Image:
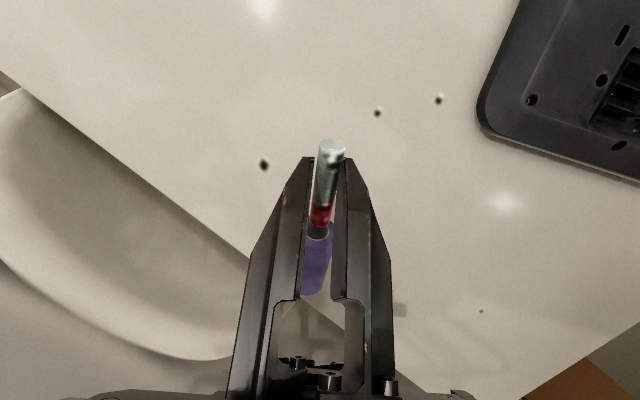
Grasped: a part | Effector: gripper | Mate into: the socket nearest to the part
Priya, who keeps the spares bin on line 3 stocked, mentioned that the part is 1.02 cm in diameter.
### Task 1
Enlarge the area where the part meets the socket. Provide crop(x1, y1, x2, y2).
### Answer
crop(280, 160, 380, 260)
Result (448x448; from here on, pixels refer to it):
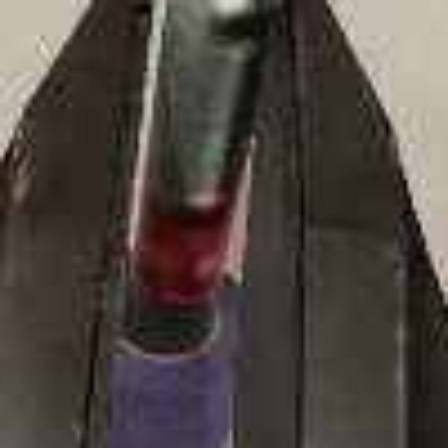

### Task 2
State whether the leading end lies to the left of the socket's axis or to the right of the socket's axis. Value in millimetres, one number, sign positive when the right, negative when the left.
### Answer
+0.4

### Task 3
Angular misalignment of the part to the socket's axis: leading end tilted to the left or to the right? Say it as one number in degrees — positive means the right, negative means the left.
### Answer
+1.1

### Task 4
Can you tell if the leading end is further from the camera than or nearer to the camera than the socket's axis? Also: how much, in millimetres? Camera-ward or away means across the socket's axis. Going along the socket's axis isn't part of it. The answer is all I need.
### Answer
1.7 mm further
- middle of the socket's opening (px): [163, 314]
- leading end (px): [175, 276]
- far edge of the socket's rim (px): [171, 276]
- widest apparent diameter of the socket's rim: 105 px
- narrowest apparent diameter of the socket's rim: 79 px
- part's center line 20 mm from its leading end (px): [198, 145]
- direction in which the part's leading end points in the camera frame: [-0.12, 0.71, 0.69]
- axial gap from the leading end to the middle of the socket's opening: 4.7 mm
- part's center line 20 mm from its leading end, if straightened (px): [203, 141]
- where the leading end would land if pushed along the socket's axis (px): [169, 304]
